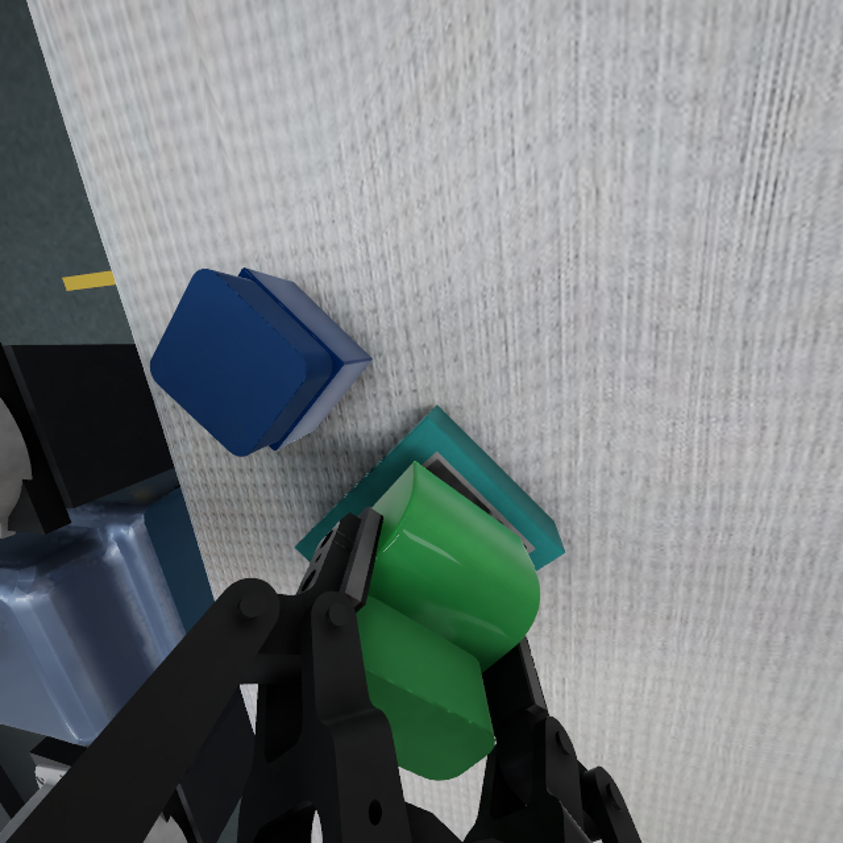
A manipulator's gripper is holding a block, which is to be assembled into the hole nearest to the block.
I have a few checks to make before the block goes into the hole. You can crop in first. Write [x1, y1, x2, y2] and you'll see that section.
[200, 370, 590, 760]
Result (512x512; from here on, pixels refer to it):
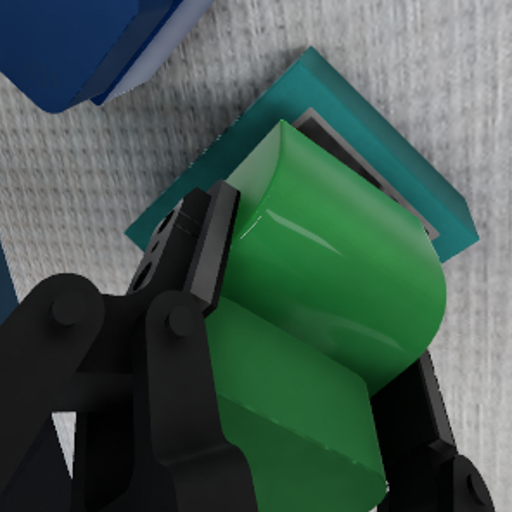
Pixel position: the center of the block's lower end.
[293, 234]
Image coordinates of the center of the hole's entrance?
[312, 220]
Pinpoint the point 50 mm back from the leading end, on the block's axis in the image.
[303, 389]
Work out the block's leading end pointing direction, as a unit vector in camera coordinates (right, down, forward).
[-0.04, -0.31, 0.95]
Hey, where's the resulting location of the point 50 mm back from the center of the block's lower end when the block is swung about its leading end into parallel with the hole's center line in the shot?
[249, 376]
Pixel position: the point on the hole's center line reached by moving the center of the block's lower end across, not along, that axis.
[302, 258]
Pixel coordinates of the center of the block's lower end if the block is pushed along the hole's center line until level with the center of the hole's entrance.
[304, 198]
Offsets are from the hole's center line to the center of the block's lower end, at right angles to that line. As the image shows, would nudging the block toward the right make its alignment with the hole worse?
No
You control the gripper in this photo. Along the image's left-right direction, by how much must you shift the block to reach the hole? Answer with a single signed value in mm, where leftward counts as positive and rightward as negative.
-5.1 mm
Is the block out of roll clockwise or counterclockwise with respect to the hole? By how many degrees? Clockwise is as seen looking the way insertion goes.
Counterclockwise, 4°
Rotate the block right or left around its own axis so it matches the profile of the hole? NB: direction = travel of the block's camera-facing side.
Right
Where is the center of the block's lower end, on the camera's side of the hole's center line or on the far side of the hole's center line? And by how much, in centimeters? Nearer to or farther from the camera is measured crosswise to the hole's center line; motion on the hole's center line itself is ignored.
Camera's side, 0.88 cm
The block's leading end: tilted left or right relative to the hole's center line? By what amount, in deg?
Left, 15°
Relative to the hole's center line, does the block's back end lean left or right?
Right
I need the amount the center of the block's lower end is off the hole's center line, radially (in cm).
1.02 cm
